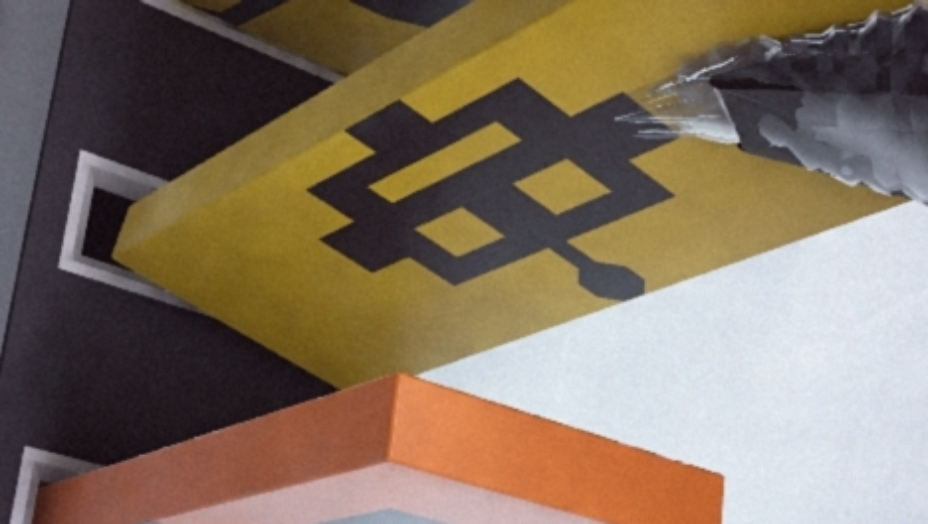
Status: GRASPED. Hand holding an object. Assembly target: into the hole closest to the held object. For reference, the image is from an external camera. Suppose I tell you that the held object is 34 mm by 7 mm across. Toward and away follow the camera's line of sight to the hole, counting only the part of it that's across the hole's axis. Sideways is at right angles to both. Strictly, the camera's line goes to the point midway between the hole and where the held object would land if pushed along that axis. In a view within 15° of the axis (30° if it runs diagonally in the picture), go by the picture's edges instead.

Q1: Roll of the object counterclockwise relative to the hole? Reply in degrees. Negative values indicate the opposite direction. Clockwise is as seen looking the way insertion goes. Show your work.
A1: Across its leading end, its midline runs from (118, 231) to (361, 373)
Matched to the hole, that would run from (112, 259) to (366, 348)
So it's rolled about 11° clockwise
So: -11
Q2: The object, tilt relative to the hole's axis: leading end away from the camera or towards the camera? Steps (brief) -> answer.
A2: Leading end at (245, 305)
50 mm back along its center line: (548, 167)
If it were straight, that would be at (518, 186)
The difference has a component of 36.4 px away from the camera
At about 8.31 px/mm, that's 36.4 / 8.31 = 4.4 mm
Its rear end leans asin(4.4 / 50) = 5° that way, so its leading end points towards the camera
So: towards
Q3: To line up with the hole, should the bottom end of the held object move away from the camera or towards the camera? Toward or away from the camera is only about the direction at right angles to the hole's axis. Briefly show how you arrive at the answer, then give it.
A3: Leading end at (245, 305), hole at (235, 264)
Gap along the axis ≈ 4.5 mm
Pushed straight in, it lands at (226, 314)
Its miss has a component of 29.0 px towards the camera
Scale that way ≈ 7.42 px/mm
Offset = 29.0 / 7.42 = 3.9 mm
So: away
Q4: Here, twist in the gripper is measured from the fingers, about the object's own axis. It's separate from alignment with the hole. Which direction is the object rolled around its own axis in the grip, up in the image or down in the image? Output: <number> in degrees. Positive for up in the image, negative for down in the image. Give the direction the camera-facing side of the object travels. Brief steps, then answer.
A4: Across its leading end, its midline runs from (118, 231) to (361, 373)
Square in the fingers, that would run from (112, 256) to (365, 350)
So it's rolled about 10° up in the image
So: 10
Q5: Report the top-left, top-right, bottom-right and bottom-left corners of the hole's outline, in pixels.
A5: (92, 170), (376, 270), (365, 350), (77, 258)
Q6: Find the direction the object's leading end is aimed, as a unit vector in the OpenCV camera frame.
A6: [-0.63, 0.19, 0.75]
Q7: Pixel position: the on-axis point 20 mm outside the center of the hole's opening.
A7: (325, 221)
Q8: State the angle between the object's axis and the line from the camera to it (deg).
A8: 37
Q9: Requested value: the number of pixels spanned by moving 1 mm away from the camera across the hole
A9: 7.3
